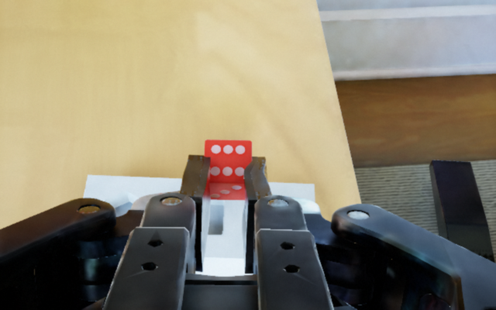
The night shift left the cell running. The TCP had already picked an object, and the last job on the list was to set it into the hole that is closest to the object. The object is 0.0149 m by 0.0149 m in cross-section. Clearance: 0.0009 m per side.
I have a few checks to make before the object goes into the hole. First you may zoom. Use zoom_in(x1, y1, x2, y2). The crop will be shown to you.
zoom_in(160, 100, 340, 280)
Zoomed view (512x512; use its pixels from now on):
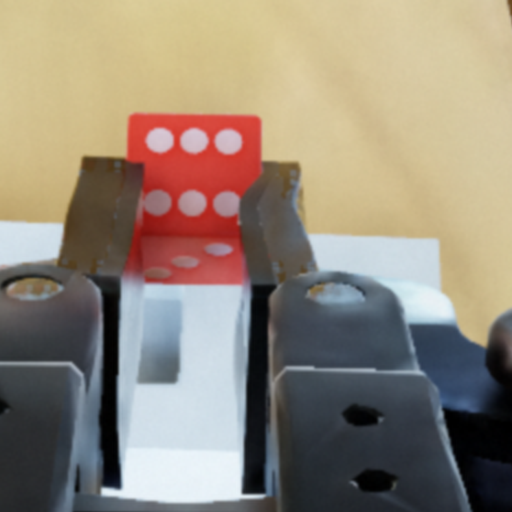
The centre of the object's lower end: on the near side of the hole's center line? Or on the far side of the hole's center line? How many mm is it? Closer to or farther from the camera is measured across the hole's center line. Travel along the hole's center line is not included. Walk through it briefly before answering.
Leading end at (194, 227), hole at (117, 323)
Gap along the axis ≈ 27.2 mm
Pushed straight in, it lands at (193, 331)
Its miss has a component of 10.5 px to the near side
Scale that way ≈ 6.93 px/mm
Offset = 10.5 / 6.93 = 1.5 mm
So: 1.5 mm to the near side
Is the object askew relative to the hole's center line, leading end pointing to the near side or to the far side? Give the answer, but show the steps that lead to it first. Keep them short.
Leading end at (194, 227)
10 mm back along its center line: (193, 190)
If it were straight, that would be at (194, 183)
The difference has a component of 7.4 px to the near side
At about 7.72 px/mm, that's 7.4 / 7.72 = 1.0 mm
Its top leans asin(1.0 / 10) = 6° that way, so its leading end points to the far side
So: far side
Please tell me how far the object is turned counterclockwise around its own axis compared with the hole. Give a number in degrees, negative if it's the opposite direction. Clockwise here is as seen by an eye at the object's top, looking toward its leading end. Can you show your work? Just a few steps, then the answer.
Across its leading end, its midline runs from (130, 226) to (257, 228)
Matched to the hole, that would run from (130, 225) to (257, 230)
So it's rolled about 1° counterclockwise
So: 1
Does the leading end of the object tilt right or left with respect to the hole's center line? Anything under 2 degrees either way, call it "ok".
ok
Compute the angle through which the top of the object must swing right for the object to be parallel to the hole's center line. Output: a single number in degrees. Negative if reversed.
1
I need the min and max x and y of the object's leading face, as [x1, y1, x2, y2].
[127, 168, 258, 288]
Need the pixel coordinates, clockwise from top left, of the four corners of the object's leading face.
(133, 168), (258, 171), (257, 288), (127, 286)
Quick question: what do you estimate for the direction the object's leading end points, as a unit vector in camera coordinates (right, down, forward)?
[-0.02, 0.45, 0.89]
